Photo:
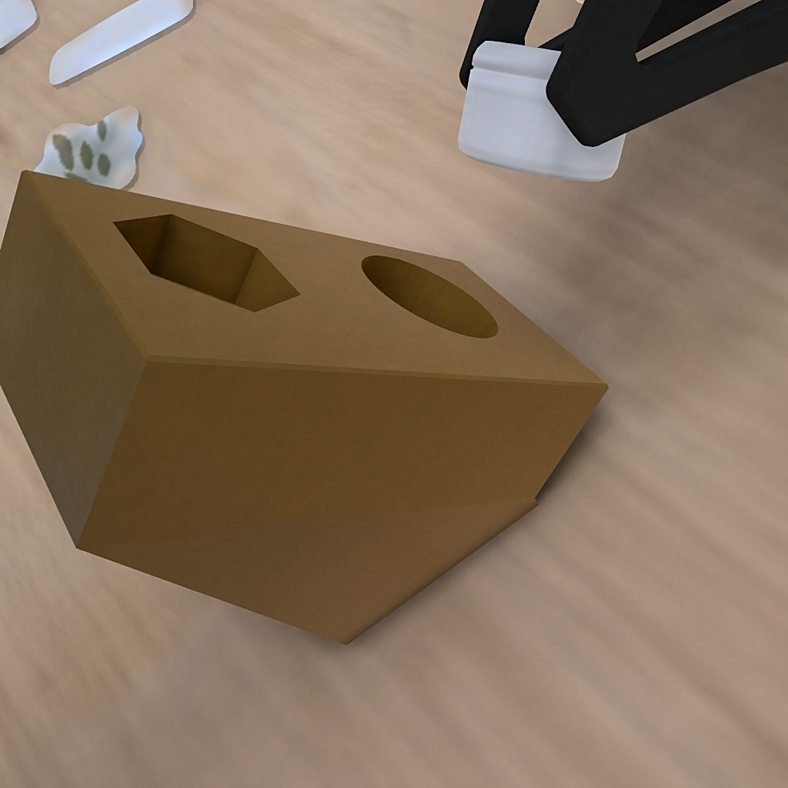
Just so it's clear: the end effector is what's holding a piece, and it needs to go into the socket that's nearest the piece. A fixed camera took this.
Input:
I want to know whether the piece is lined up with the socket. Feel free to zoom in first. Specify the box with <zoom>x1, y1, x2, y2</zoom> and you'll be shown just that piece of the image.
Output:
<zoom>230, 0, 690, 460</zoom>
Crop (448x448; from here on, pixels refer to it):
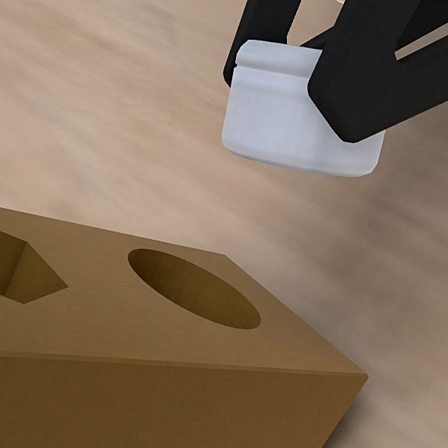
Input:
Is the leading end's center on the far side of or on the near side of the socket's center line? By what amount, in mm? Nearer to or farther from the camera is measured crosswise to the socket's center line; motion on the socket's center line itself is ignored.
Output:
5.3 mm to the near side
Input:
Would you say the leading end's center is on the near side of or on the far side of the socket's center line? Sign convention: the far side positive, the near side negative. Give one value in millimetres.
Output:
-5.3
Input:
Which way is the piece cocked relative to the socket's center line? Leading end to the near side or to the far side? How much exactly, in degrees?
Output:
1° to the near side
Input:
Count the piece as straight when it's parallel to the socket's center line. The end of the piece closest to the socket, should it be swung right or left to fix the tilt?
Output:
It should be swung left.
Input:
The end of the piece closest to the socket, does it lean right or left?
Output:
It leans right.
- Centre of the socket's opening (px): (195, 287)
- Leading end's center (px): (295, 162)
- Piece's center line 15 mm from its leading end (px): (312, 87)
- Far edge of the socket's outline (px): (206, 270)
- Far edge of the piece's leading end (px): (298, 155)
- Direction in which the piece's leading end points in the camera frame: [-0.16, 0.91, 0.38]
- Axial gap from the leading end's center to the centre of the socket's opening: 36.0 mm
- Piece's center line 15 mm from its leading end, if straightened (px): (333, 94)
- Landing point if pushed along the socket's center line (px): (216, 306)
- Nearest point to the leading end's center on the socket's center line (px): (270, 145)
